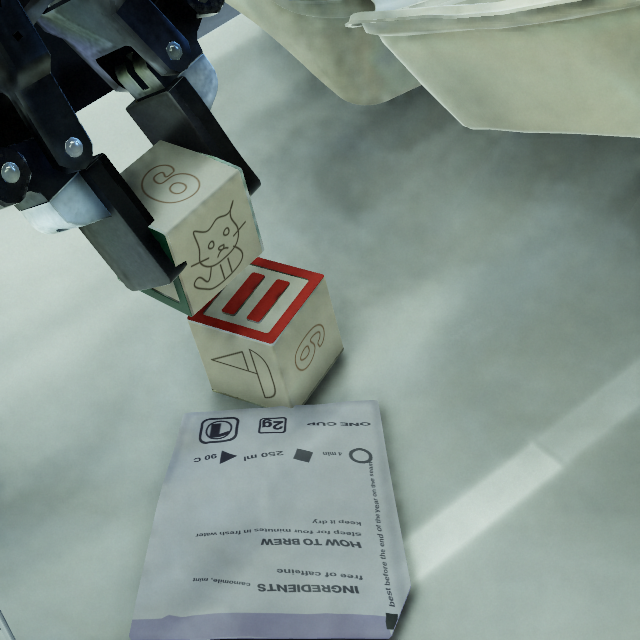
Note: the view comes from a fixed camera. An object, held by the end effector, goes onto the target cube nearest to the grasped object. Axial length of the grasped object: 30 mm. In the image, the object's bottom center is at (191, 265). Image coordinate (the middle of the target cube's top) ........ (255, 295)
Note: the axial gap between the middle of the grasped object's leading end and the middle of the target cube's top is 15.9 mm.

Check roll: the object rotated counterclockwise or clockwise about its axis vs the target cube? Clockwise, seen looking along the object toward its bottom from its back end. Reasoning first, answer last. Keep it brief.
Across its bottom, its midline runs from (154, 298) to (227, 233)
Matched to the target cube, that would run from (161, 301) to (220, 231)
So it's rolled about 10° clockwise
=> clockwise
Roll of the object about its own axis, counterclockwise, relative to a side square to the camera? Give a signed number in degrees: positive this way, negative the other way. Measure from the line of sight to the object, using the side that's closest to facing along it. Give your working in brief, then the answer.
Across its bottom, its midline runs from (154, 298) to (227, 233)
Square to the camera, that would run from (139, 282) to (242, 249)
So it's rolled about 34° counterclockwise
=> 34
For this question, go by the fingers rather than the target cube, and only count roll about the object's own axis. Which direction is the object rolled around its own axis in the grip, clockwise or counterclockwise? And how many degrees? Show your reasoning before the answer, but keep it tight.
Across its bottom, its midline runs from (154, 298) to (227, 233)
Square in the fingers, that would run from (159, 300) to (222, 231)
So it's rolled about 7° clockwise
=> clockwise, 7°
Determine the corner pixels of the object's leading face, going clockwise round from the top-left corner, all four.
(117, 280), (190, 216), (265, 251), (192, 318)
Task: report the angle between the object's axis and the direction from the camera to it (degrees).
50°
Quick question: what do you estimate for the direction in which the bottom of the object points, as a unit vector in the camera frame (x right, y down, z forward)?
[0.18, 0.70, 0.69]
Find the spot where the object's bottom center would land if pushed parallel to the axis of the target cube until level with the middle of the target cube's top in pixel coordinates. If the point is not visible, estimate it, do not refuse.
(205, 306)
